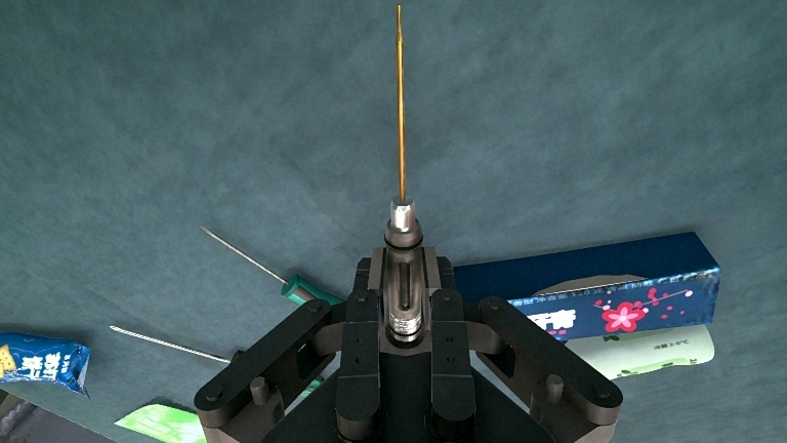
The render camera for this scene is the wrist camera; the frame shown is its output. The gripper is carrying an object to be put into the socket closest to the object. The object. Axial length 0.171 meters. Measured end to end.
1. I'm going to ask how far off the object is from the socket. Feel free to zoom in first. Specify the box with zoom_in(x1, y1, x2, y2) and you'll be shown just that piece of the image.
zoom_in(320, 250, 470, 400)
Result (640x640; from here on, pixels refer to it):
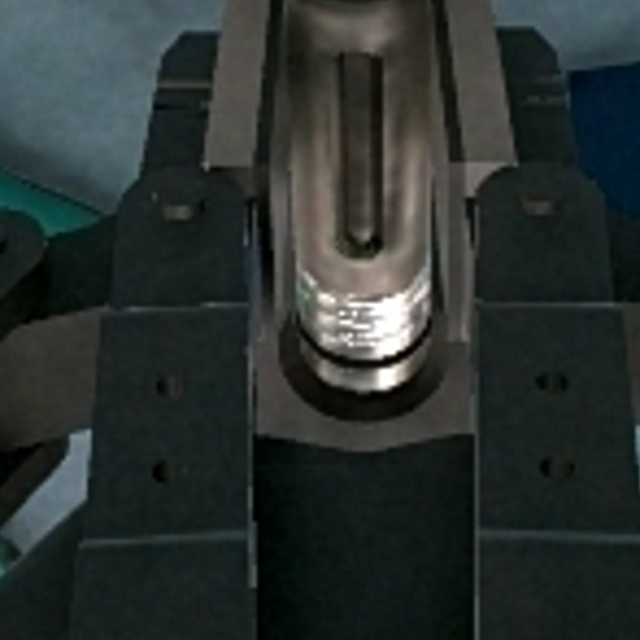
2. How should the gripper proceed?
Swing the object's back end 3.1 degrees toward the viewer, pivoting on its leading end. Then guide it straight in.
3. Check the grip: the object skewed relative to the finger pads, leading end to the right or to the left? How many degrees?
0.0 degrees
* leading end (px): (364, 344)
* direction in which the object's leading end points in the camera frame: [0.03, 0.80, 0.60]
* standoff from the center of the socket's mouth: 1.1 mm
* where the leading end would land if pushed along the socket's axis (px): (365, 349)
